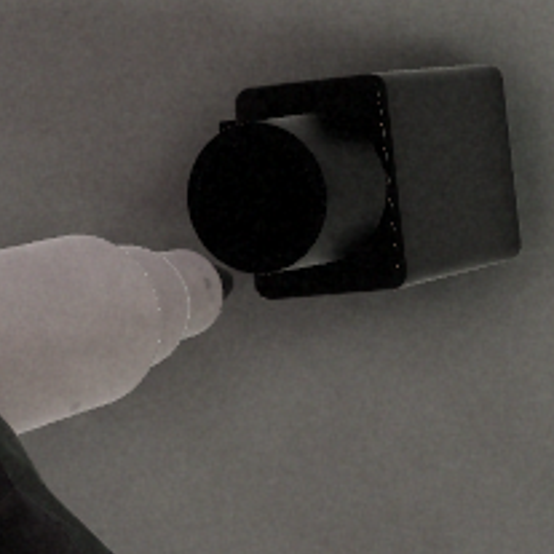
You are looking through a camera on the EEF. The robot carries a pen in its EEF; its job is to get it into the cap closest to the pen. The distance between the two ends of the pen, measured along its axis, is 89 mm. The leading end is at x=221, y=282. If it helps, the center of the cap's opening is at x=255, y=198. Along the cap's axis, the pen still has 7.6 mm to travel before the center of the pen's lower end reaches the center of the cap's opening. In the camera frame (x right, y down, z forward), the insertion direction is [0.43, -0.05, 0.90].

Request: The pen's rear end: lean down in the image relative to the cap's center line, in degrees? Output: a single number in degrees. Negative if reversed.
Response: 1
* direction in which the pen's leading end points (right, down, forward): [0.42, -0.07, 0.90]
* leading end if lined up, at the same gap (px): x=203, y=206
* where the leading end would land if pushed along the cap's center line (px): x=272, y=270
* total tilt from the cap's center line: 1 degree
